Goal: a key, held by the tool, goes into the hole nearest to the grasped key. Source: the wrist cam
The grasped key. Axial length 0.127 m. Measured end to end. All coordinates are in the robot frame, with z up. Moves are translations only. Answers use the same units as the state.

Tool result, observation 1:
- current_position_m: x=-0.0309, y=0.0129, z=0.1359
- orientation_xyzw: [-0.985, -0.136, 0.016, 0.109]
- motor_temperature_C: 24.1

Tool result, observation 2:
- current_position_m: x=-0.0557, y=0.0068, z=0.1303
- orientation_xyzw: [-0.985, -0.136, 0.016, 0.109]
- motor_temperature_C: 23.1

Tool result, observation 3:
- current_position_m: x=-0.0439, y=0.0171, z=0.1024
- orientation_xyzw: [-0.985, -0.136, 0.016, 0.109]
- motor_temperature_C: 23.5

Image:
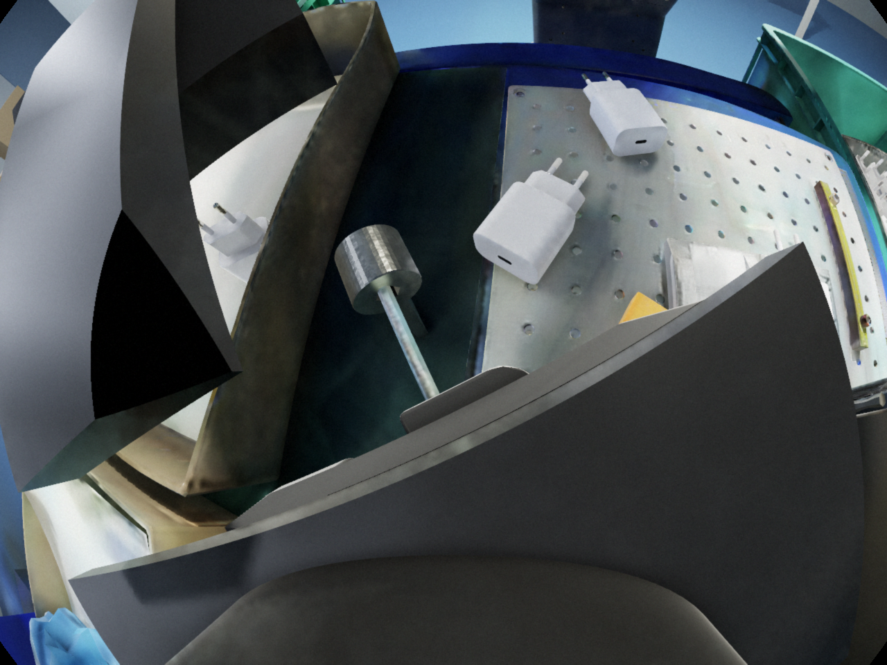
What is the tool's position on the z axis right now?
0.1024
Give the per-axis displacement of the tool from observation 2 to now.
x=0.0118, y=0.0103, z=-0.0279
